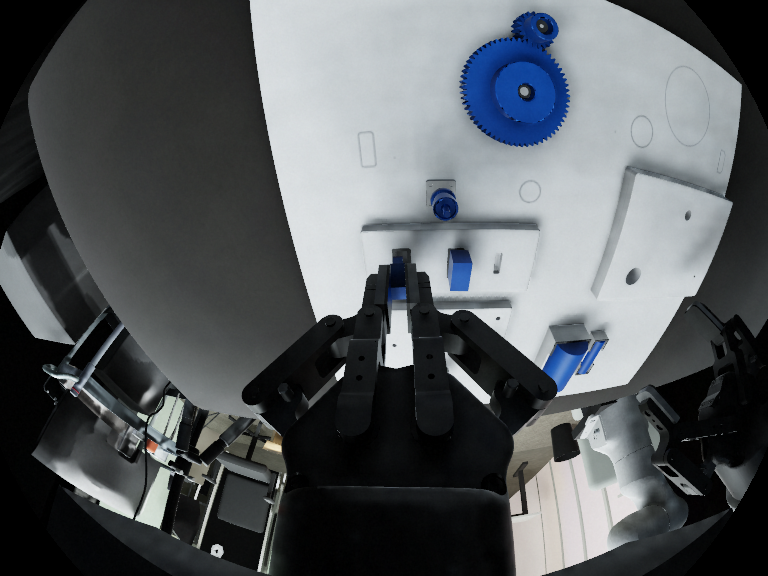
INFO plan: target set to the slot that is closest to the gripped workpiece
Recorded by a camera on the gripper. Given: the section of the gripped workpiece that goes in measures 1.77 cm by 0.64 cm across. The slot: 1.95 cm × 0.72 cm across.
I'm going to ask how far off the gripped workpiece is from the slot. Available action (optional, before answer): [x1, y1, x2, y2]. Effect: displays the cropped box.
[330, 220, 430, 320]
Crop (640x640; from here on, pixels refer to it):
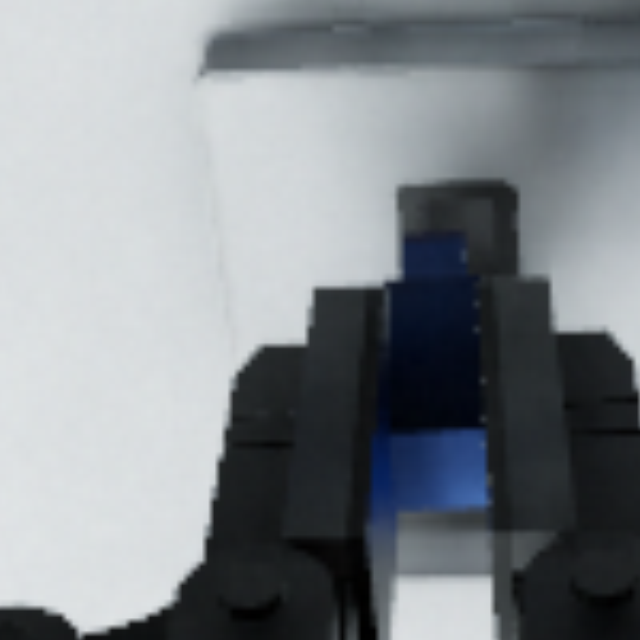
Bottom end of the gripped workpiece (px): (438, 304)
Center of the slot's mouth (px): (460, 281)
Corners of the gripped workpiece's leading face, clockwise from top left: (401, 233), (465, 230), (473, 370), (413, 373)
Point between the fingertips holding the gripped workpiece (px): (437, 406)
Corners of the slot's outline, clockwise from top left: (420, 200), (492, 198), (498, 358), (430, 359)
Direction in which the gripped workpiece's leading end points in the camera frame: [0.04, -0.64, 0.76]
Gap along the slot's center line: 0.0018 m
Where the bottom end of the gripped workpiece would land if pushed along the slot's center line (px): (439, 294)
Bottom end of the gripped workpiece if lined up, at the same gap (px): (460, 291)
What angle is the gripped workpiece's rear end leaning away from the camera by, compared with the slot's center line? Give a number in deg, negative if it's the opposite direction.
3
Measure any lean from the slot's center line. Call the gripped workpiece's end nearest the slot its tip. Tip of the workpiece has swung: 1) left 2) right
1
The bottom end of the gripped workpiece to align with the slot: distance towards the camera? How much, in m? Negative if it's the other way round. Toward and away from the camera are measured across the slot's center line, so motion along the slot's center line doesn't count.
0.0018
